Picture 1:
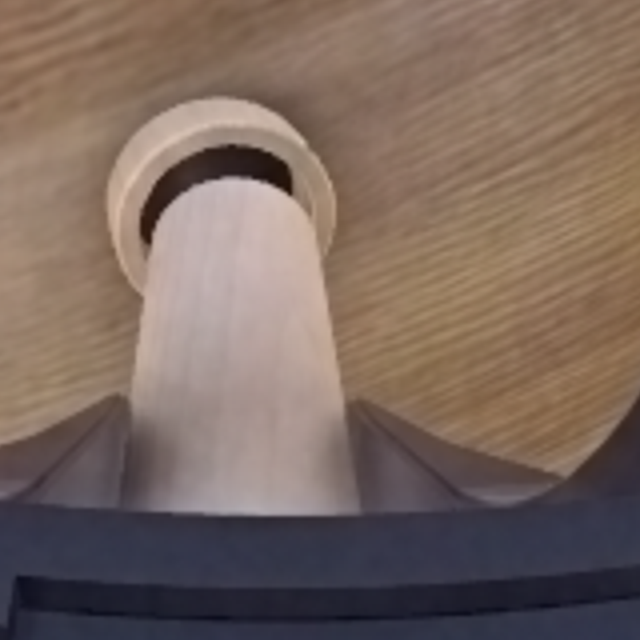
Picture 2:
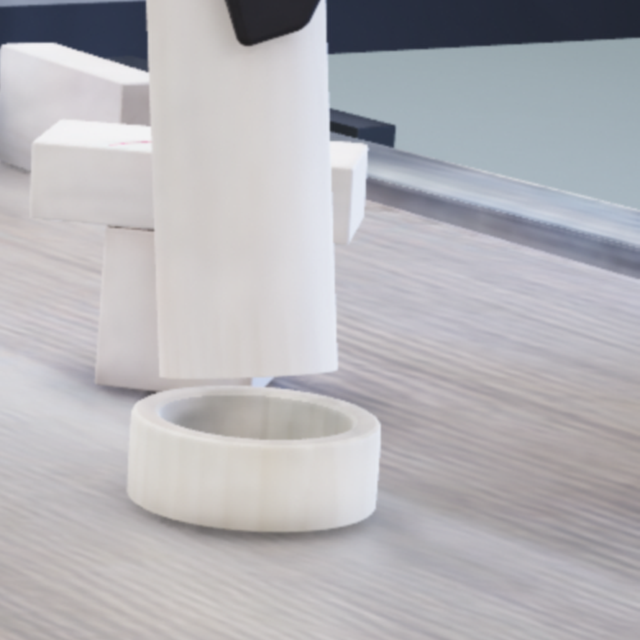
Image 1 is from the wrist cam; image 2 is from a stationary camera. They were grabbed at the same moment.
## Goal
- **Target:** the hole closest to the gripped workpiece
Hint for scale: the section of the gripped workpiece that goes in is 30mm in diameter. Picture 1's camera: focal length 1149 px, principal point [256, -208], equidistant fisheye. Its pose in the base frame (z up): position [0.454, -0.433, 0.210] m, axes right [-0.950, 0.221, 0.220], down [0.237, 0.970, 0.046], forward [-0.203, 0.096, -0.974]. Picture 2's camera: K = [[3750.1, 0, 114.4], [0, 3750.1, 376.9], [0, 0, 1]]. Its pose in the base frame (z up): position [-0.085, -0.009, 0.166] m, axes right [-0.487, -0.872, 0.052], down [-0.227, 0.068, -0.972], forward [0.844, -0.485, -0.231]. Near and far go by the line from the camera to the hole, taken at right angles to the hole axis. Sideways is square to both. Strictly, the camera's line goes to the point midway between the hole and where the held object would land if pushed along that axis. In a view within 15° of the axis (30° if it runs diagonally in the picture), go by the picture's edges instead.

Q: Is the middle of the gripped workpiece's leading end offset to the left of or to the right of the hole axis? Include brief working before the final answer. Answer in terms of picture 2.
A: Leading end at [248, 373], hole at [256, 413]
Gap along the axis ≈ 7.0 mm
Pushed straight in, it lands at [245, 413]
Its miss has a component of 10.7 px left
Scale that way ≈ 5.92 px/mm
Offset = 10.7 / 5.92 = 1.8 mm
So: left
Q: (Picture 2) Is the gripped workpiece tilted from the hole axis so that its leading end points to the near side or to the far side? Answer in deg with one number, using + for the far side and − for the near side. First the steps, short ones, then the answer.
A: If it were straight, the gripped workpiece would be seen about 77° from end-on
It's seen about 87° from end-on
Its back end leans 87 - 77 = 10° to the far side, so its leading end points to the near side
So: -10
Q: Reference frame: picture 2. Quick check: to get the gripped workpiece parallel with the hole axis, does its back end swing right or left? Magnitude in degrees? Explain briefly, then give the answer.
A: Leading end at [248, 373]
50 mm back along its center line: [237, 75]
If it were straight, that would be at [266, 79]
The difference has a component of 30.2 px left
At about 6.01 px/mm, that's 30.2 / 6.01 = 5.0 mm
Its back end leans asin(5.0 / 50) = 6° that way, so its leading end points right
So: 6° right
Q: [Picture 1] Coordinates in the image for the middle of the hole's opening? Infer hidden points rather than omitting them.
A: [227, 227]
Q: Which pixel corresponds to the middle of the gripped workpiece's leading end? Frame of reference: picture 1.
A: [234, 251]
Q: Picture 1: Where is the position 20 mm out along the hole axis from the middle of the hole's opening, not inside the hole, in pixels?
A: [250, 273]
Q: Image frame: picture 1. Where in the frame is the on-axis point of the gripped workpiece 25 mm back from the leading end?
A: [235, 322]
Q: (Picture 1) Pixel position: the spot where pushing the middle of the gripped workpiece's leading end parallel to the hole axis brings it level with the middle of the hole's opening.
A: [226, 236]
